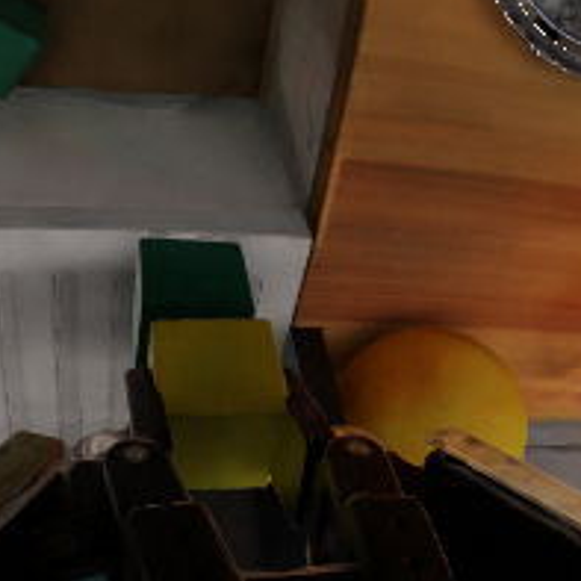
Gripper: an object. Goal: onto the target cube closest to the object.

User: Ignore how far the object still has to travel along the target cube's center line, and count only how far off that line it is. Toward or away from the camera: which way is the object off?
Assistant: Toward the camera
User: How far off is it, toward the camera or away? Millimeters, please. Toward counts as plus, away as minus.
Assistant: +6.5 mm
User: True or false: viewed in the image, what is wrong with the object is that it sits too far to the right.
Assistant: True
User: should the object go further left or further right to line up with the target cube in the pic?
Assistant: further left
